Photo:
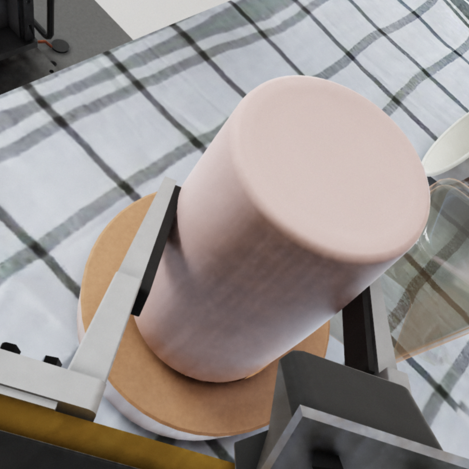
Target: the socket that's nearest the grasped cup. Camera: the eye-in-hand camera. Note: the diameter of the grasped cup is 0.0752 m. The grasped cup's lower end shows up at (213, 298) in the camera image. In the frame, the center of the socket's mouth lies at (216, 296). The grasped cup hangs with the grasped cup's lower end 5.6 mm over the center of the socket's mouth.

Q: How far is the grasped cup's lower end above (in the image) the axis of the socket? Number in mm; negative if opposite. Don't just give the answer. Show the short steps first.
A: Lower end at (213, 298), socket at (216, 296)
Gap along the axis ≈ 5.6 mm
Pushed straight in, it lands at (210, 301)
Its miss has a component of 5.9 px down in the image
Scale that way ≈ 2.02 px/mm
Offset = 5.9 / 2.02 = 2.9 mm
Answer: -2.9
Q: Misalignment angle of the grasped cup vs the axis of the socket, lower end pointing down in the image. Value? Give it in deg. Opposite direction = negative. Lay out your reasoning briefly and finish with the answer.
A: Lower end at (213, 298)
50 mm back along its center line: (254, 252)
If it were straight, that would be at (255, 254)
The difference has a component of 2.3 px up in the image
At about 2.49 px/mm, that's 2.3 / 2.49 = 0.9 mm
Its back end leans asin(0.9 / 50) = 1° that way, so its lower end points down in the image
Answer: 1
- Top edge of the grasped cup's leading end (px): (214, 226)
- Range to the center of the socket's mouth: 21.8 cm
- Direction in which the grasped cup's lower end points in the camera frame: [-0.32, 0.43, 0.84]
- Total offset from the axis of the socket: 4.1 mm
